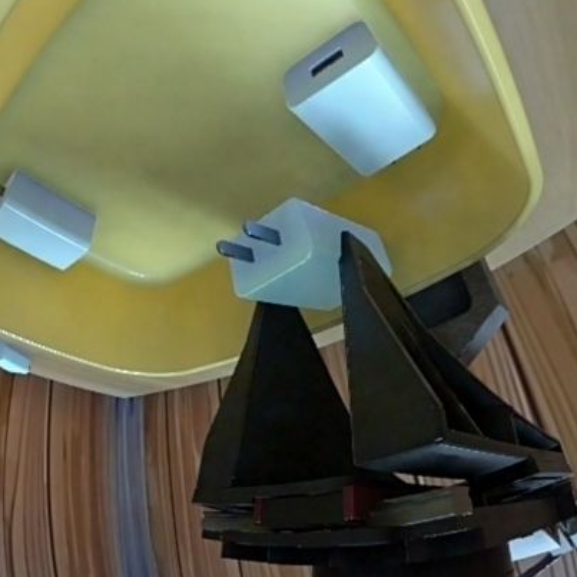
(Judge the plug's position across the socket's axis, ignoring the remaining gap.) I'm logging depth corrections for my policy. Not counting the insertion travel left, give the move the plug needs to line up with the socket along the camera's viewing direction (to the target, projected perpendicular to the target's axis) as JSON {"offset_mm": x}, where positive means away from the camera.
{"offset_mm": -15.4}

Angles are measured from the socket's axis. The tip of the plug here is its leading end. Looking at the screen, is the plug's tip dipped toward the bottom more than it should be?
No
